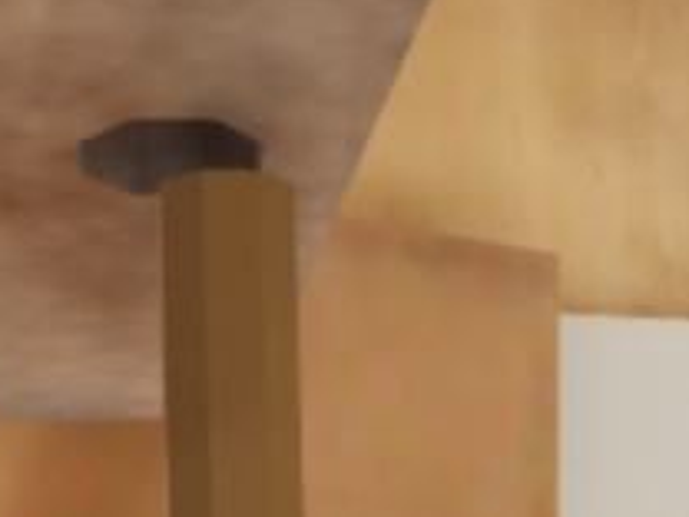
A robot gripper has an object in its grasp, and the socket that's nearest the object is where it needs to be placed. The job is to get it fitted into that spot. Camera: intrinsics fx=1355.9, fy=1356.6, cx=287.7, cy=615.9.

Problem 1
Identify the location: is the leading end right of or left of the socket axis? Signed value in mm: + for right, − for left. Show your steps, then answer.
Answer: Leading end at (225,191), socket at (171,159)
Gap along the axis ≈ 3.9 mm
Pushed straight in, it lands at (222,132)
Its miss has a component of 52.3 px right
Scale that way ≈ 15.23 px/mm
Offset = 52.3 / 15.23 = 3.4 mm
Answer: 3.4
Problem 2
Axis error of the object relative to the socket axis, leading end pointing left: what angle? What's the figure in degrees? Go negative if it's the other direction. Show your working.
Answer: Leading end at (225,191)
10 mm back along its center line: (229,347)
If it were straight, that would be at (230,344)
The difference has a component of 1.2 px left
At about 15.67 px/mm, that's 1.2 / 15.67 = 0.1 mm
Its rear end leans asin(0.1 / 10) = 1° that way, so its leading end points right
Answer: -1
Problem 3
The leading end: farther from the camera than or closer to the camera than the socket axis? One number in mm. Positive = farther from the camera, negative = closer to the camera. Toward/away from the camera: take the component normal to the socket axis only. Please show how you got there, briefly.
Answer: Leading end at (225,191), socket at (171,159)
Gap along the axis ≈ 3.9 mm
Pushed straight in, it lands at (222,132)
Its miss has a component of 26.3 px closer to the camera
Scale that way ≈ 6.45 px/mm
Offset = 26.3 / 6.45 = 4.1 mm
Answer: -4.1
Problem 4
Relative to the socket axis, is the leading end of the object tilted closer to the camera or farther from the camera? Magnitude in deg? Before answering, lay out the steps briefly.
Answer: Leading end at (225,191)
10 mm back along its center line: (229,347)
If it were straight, that would be at (230,344)
The difference has a component of 3.5 px farther from the camera
At about 4.34 px/mm, that's 3.5 / 4.34 = 0.8 mm
Its rear end leans asin(0.8 / 10) = 5° that way, so its leading end points closer to the camera
Answer: 5 deg closer
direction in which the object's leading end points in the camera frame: [-0.03, -1.00, 0.00]
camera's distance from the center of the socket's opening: 9.6 cm
